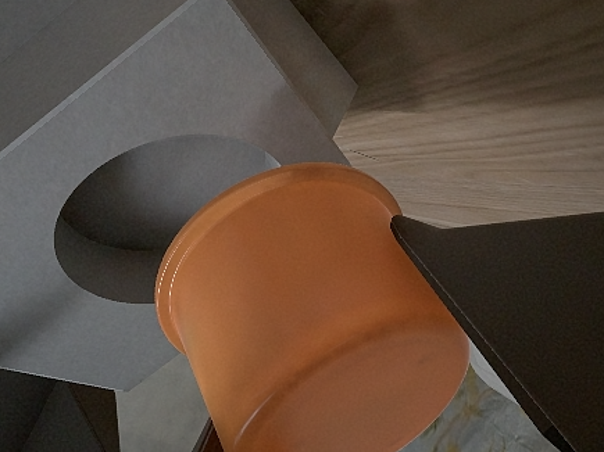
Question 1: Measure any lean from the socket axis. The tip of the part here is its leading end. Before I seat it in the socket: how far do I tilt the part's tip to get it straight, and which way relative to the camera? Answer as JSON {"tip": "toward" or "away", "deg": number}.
{"tip": "toward", "deg": 10}

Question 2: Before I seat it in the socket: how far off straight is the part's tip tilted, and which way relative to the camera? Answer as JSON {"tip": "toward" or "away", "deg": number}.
{"tip": "away", "deg": 10}

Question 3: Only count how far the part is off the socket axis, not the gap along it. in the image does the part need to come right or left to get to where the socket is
left

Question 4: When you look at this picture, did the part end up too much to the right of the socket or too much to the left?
right

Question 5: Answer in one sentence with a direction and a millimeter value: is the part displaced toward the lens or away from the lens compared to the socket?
It is displaced 5.1 mm toward the lens.

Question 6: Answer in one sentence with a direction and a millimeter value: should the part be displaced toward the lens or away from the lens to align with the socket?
It should be displaced 5.1 mm away from the lens.

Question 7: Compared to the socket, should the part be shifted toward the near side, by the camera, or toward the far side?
Toward the far side, 5.1 mm.
